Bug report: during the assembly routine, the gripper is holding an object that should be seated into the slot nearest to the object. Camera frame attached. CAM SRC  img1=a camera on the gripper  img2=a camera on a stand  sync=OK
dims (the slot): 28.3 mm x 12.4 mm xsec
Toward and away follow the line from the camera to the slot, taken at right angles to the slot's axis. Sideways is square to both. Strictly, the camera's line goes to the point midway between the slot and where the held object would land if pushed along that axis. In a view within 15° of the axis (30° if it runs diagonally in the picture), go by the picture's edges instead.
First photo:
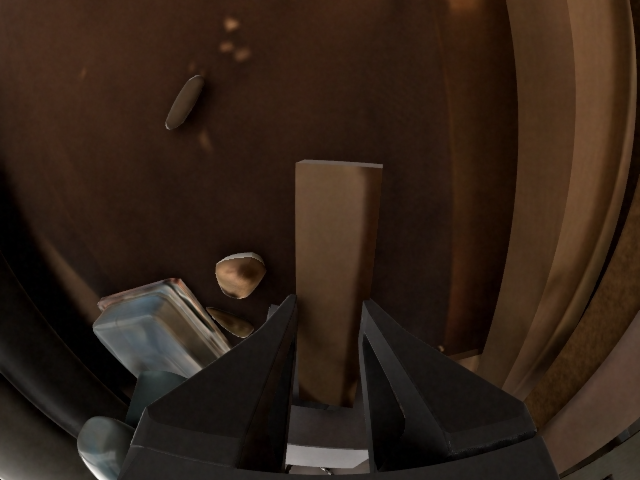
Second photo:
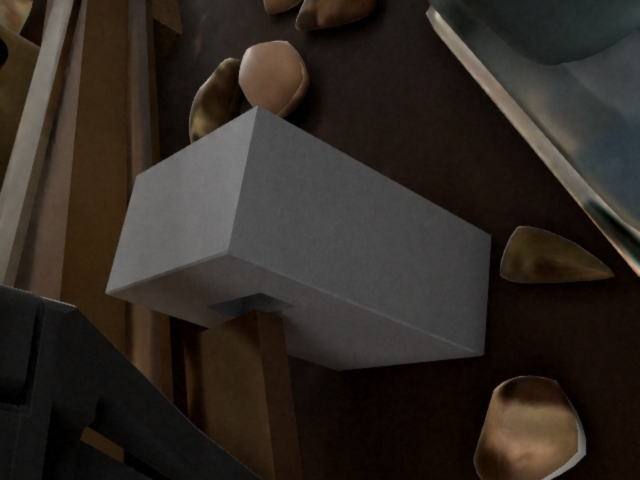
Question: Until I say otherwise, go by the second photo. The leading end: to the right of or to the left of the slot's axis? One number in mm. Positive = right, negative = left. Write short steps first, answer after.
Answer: Leading end at (232, 328), slot at (249, 306)
Gap along the axis ≈ 6.1 mm
Pushed straight in, it lands at (236, 308)
Its miss has a component of 12.4 px left
Scale that way ≈ 3.54 px/mm
Offset = 12.4 / 3.54 = 3.5 mm
So: -3.5
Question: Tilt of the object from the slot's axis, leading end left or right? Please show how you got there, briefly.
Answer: Leading end at (232, 328)
30 mm back along its center line: (242, 435)
If it were straight, that would be at (211, 436)
The difference has a component of 30.6 px right
At about 3.77 px/mm, that's 30.6 / 3.77 = 8.1 mm
Its back end leans asin(8.1 / 30) = 16° that way, so its leading end points left
So: left
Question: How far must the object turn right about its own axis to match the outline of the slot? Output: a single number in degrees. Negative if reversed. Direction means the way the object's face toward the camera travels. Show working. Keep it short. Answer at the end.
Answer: Across its leading end, its midline runs from (197, 343) to (269, 313)
Matched to the slot, that would run from (206, 345) to (260, 311)
So it's rolled about 14° right
So: -14
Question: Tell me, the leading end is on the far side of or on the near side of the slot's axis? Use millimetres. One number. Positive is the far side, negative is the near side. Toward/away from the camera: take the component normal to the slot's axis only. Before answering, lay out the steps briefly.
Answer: The second photo: leading end at (232, 328), slot at (249, 306)
The first photo: leading end at (327, 395), slot at (314, 398)
Let g be the gap along the axis, d the offset away from the second photo's camera, and s the offset to the right in the second photo
s ≈ -3.5 mm
In the second photo it looks 7.0 mm out along the axis: 0.96 g + 0.27 d = 7.0
In the first photo it looks 4.6 mm out along the axis: 0.52 g + 0.72 d + 0.46 s = 4.6
Solving: g = 6.1 mm, d = 4.2 mm
So: +4.2
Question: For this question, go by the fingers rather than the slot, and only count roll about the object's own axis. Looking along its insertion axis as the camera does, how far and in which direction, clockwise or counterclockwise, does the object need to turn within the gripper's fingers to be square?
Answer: It needs to turn 12° counterclockwise in the fingers.
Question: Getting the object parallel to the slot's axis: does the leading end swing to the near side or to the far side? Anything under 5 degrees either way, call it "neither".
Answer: near side
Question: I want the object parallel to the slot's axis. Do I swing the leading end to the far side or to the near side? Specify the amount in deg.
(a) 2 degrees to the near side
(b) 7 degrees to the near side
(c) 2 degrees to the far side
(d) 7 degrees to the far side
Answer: b
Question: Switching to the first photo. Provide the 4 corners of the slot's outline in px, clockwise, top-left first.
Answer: (288, 384), (339, 391), (340, 411), (287, 404)
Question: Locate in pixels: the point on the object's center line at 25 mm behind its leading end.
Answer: (330, 363)
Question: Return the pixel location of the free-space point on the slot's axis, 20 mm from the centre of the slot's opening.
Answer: (325, 380)
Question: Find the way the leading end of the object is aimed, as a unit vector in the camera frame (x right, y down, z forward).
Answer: [-0.02, 0.93, 0.37]
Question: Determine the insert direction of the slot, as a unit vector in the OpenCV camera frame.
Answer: [-0.27, 0.82, 0.50]
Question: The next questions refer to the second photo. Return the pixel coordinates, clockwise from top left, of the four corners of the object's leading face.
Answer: (183, 340), (255, 308), (282, 317), (210, 347)
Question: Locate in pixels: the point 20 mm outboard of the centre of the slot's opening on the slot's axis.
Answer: (235, 376)
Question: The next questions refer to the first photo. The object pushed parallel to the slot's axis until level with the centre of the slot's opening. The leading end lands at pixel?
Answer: (324, 400)
